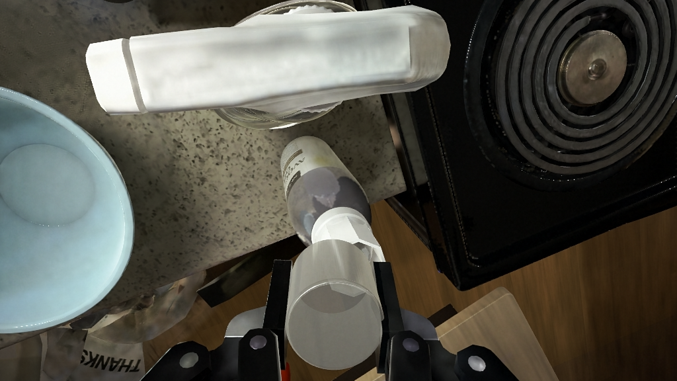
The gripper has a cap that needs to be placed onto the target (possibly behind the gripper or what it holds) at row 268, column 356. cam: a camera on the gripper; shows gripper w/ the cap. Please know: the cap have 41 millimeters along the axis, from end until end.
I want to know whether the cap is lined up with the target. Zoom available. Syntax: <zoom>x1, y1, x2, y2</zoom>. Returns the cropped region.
<zoom>210, 201, 390, 381</zoom>
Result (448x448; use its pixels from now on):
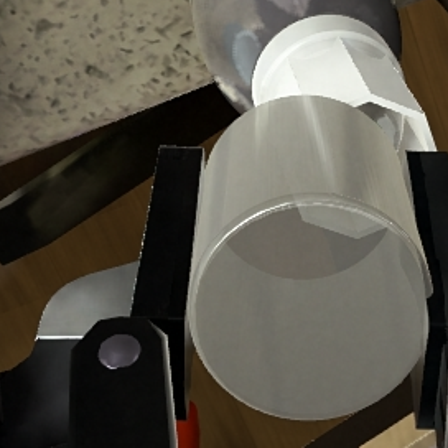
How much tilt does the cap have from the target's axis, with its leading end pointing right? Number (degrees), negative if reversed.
5
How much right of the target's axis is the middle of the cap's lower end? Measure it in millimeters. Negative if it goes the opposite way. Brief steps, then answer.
Leading end at (303, 191), target at (363, 168)
Gap along the axis ≈ 5.4 mm
Pushed straight on, it lands at (298, 175)
Its miss has a component of 63.4 px left
Scale that way ≈ 5.44 px/mm
Offset = 63.4 / 5.44 = 11.7 mm
=> -11.7
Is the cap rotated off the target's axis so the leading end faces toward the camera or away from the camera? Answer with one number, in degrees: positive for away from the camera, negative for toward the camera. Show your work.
Leading end at (303, 191)
30 mm back along its center line: (308, 273)
If it were straight, that would be at (337, 297)
The difference has a component of 30.2 px toward the camera
At about 5.62 px/mm, that's 30.2 / 5.62 = 5.4 mm
Its rear end leans asin(5.4 / 30) = 10° that way, so its leading end points away from the camera
=> 10
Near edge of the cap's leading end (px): (269, 100)
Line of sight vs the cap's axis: 23°
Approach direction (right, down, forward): [-0.18, -0.31, 0.93]
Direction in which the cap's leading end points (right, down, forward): [-0.04, -0.18, 0.98]
